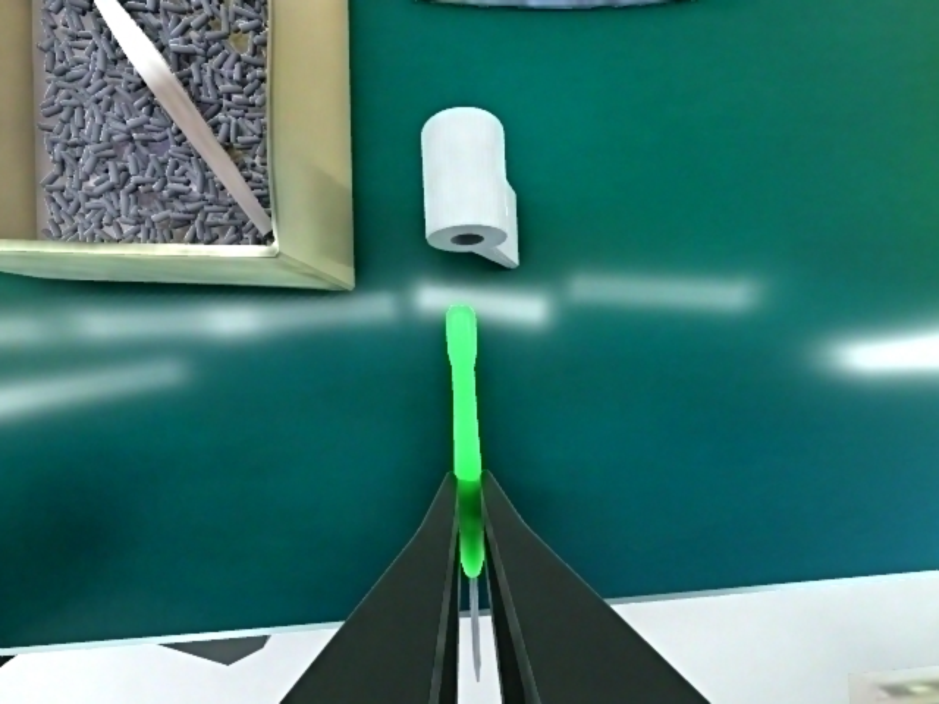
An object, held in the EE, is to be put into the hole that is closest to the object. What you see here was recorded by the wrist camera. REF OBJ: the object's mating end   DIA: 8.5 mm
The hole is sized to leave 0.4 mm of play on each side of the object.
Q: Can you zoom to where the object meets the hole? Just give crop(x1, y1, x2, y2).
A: crop(340, 220, 610, 490)
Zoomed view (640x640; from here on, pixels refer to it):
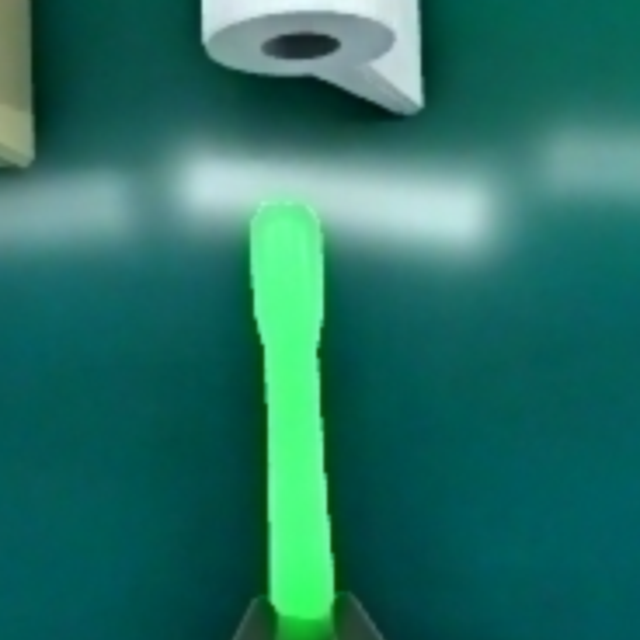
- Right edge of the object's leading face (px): (313, 201)
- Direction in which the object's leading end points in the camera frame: [-0.04, -0.99, -0.16]

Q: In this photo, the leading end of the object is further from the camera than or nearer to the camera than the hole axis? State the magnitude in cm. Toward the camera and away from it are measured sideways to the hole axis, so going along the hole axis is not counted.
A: Further, 0.3 cm

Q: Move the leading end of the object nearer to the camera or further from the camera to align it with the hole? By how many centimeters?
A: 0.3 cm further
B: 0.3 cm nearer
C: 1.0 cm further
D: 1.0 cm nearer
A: B
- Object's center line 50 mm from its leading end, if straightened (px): (302, 608)
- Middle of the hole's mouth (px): (300, 47)
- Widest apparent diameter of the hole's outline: 80 px
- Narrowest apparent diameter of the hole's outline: 27 px
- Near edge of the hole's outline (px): (300, 32)
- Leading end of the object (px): (284, 202)

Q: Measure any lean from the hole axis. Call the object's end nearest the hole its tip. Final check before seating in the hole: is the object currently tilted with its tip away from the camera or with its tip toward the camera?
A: It is tilted with its tip 8° toward the camera.

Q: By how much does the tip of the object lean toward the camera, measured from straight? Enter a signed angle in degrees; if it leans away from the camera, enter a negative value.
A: 8°
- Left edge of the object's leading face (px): (255, 204)
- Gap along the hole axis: 1.8 cm
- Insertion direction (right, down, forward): [-0.05, -1.00, -0.02]
